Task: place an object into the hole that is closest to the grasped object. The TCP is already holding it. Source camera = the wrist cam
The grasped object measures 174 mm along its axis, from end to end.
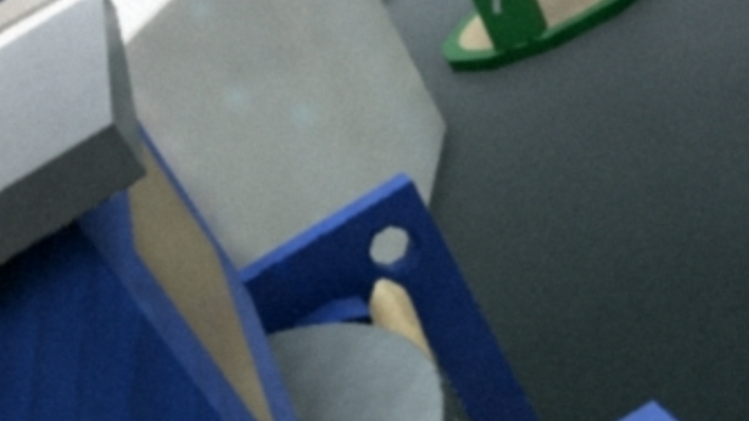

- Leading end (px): (383, 285)
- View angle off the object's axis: 39 deg
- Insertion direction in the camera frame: [-0.28, -0.46, 0.85]
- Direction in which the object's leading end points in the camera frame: [-0.25, -0.69, 0.68]
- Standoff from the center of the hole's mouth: 15.9 mm
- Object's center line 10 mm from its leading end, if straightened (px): (395, 302)
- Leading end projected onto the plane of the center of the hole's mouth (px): (365, 261)

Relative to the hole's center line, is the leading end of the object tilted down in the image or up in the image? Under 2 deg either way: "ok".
Up

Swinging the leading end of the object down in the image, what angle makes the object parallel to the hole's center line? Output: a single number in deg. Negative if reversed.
17

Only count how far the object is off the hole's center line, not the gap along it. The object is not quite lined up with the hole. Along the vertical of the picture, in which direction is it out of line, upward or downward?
Downward

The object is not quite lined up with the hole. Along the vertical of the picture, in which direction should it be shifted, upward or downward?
Upward
